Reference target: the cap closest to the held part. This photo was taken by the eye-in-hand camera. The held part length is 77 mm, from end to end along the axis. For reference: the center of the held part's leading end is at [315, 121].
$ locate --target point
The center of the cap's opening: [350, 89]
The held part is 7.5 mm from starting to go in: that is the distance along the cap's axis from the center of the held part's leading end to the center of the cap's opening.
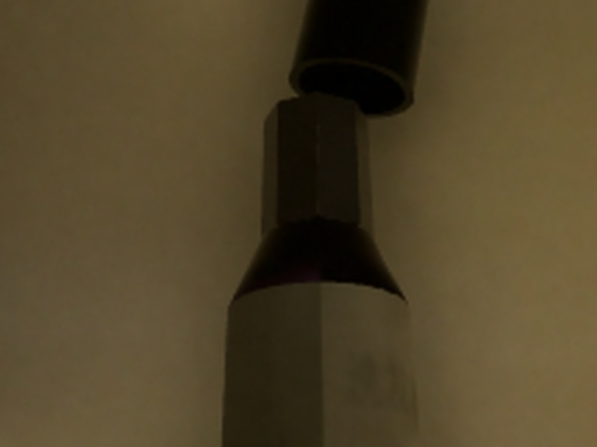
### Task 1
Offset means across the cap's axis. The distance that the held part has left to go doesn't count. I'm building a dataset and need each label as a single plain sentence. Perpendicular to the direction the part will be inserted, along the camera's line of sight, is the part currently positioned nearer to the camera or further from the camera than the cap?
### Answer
It is positioned nearer to the camera.
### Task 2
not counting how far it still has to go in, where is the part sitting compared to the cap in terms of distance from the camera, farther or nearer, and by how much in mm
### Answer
nearer, 1.6 mm
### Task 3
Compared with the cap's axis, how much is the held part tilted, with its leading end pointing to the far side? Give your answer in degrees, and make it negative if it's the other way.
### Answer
9.1
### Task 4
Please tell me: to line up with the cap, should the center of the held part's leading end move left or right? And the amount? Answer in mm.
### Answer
4.6 mm right
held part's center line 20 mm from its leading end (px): [317, 236]
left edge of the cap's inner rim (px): [297, 79]
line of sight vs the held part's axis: 57.6 degrees
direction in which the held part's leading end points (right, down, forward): [0.00, -0.86, 0.51]
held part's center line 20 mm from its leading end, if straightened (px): [291, 240]
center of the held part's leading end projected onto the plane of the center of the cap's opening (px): [324, 80]
